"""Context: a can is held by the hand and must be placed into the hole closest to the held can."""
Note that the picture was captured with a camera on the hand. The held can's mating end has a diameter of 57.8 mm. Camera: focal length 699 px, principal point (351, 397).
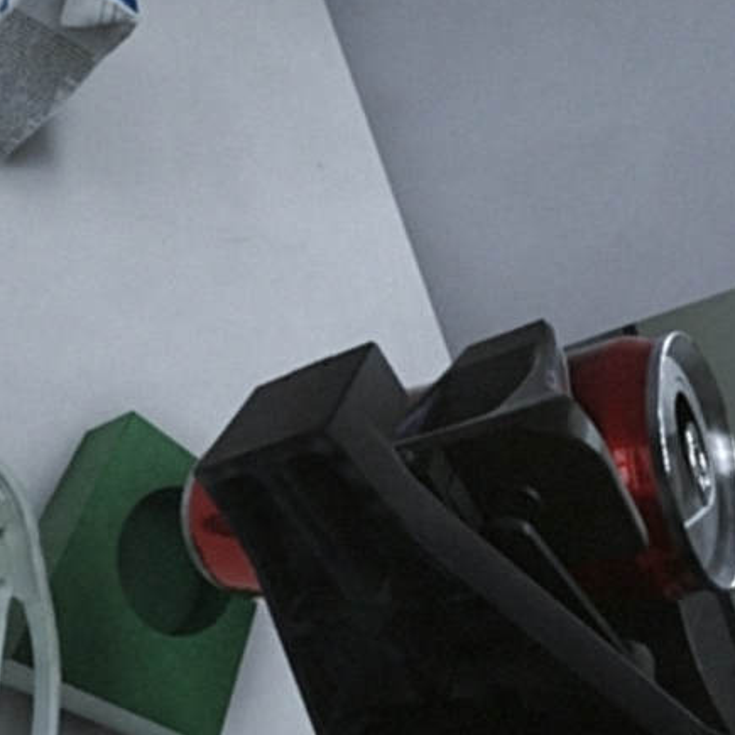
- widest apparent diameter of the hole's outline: 151 px
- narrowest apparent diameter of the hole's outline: 121 px
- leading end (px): (244, 514)
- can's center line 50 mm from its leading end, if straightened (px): (357, 483)
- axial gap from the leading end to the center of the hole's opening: 53.7 mm

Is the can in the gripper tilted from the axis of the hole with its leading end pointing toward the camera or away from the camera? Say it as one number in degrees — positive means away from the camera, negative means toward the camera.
4

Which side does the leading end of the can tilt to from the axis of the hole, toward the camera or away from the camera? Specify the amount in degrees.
away, 4 degrees
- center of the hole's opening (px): (182, 559)
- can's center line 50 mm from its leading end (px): (354, 500)
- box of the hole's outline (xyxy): [116, 486, 237, 636]
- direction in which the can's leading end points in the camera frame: [-0.75, 0.18, 0.64]

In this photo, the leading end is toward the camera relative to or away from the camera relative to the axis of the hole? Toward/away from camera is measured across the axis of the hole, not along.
toward

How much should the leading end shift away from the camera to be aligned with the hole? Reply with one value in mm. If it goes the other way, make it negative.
13.2

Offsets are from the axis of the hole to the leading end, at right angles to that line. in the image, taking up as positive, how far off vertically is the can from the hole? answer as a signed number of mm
+10.3 mm
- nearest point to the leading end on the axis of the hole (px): (277, 536)
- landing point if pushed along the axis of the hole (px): (149, 539)
